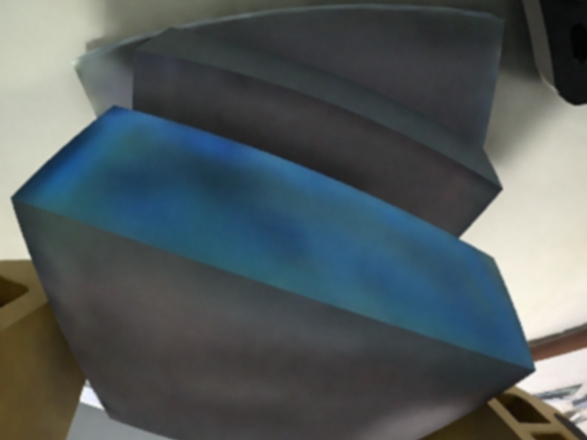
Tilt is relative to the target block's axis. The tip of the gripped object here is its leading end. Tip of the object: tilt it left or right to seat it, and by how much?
Right by 3°
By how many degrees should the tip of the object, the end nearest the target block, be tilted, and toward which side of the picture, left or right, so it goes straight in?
3° to the right
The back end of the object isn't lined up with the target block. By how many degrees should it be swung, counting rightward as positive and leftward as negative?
-3°
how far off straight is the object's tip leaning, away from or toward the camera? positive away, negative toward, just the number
+7°
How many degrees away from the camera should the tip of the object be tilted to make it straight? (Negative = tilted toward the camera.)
-7°
